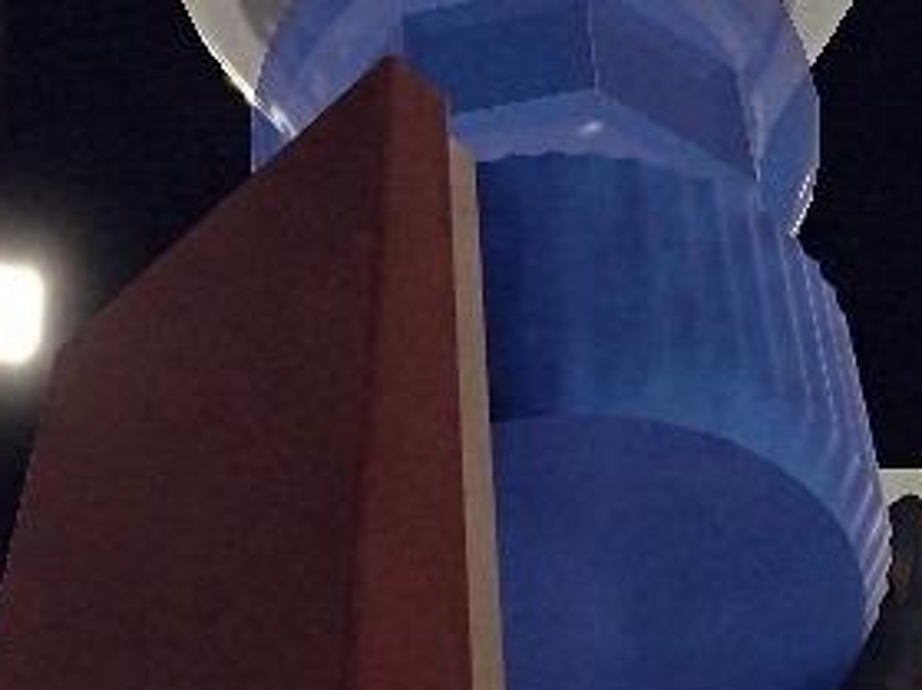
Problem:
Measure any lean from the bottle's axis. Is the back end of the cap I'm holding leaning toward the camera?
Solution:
No.

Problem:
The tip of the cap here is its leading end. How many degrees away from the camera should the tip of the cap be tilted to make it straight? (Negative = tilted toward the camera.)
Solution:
8°

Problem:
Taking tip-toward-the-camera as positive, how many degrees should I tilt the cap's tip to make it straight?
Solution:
-8 degrees

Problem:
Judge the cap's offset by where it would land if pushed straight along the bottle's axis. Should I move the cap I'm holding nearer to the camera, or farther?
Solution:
I should move it nearer.

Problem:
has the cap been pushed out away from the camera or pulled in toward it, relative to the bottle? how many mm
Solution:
pushed out away from the camera, 2.9 mm

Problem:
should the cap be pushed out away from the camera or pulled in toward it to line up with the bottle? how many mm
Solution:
pulled in toward the camera, 2.9 mm
